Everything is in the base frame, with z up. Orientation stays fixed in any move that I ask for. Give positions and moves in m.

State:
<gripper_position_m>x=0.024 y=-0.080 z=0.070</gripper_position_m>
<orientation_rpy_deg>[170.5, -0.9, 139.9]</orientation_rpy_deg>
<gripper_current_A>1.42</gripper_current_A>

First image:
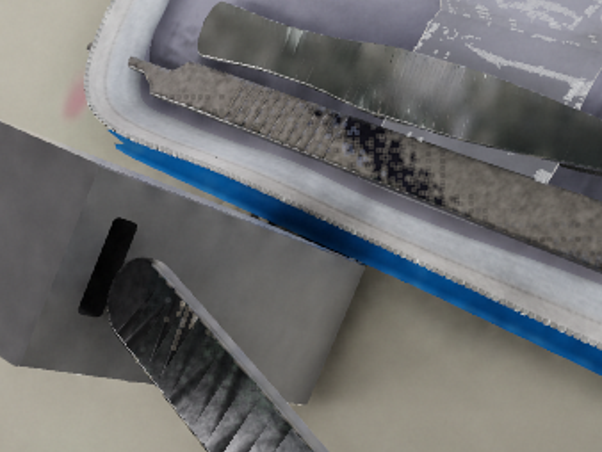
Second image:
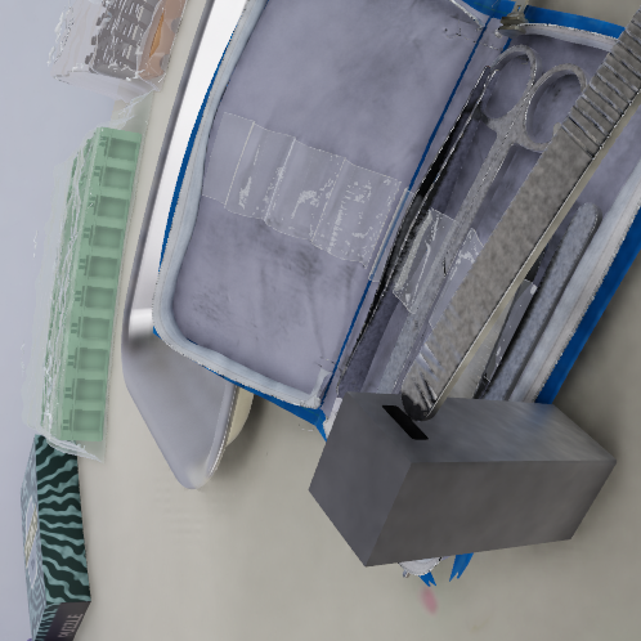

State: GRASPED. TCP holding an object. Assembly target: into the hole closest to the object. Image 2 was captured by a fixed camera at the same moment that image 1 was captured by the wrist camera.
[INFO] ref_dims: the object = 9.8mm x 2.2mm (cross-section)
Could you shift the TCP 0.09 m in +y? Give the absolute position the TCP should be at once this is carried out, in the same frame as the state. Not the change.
x=0.024 y=0.010 z=0.070
